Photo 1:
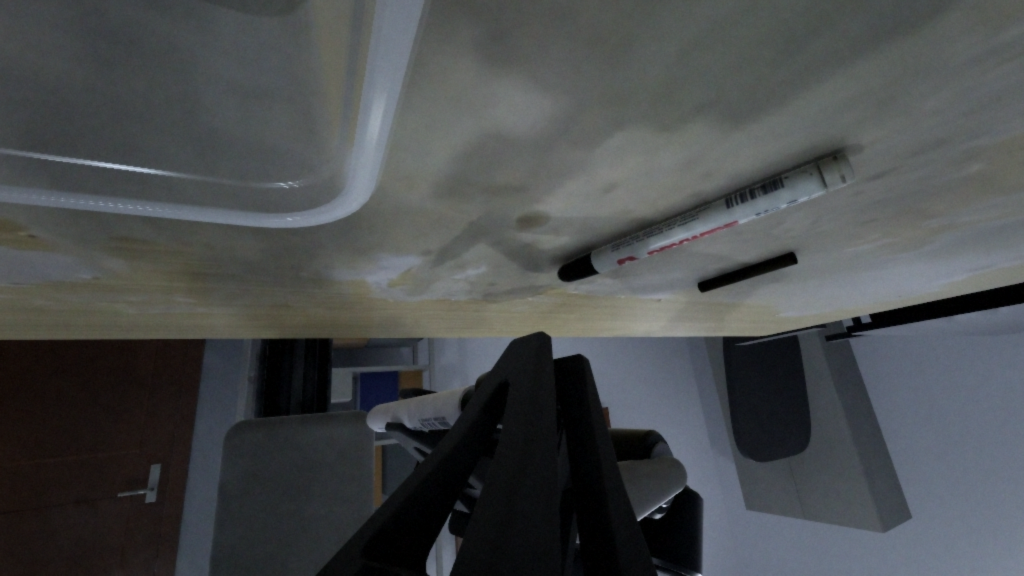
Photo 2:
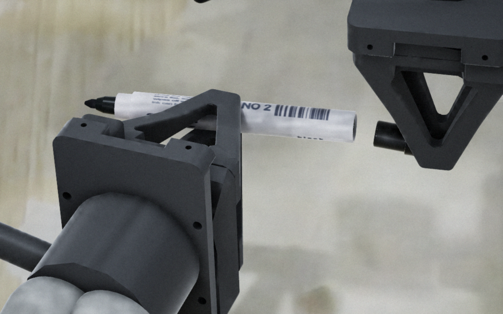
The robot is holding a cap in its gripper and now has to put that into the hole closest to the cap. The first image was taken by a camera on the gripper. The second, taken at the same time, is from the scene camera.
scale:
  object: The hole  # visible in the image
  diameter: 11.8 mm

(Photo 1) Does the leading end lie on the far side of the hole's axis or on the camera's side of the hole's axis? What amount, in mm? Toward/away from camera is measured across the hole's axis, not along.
Far side, 0.1 mm
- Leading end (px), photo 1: (488, 390)
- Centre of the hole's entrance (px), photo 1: (476, 405)
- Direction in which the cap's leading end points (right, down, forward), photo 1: [-0.61, 0.39, 0.70]
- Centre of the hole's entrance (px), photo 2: (354, 127)
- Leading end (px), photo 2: (375, 133)
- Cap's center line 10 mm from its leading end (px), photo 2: (397, 137)
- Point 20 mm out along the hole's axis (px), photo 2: (400, 131)
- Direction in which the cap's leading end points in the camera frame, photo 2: [-0.98, -0.18, 0.09]
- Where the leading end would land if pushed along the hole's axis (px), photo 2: (355, 131)
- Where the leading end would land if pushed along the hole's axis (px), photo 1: (475, 393)
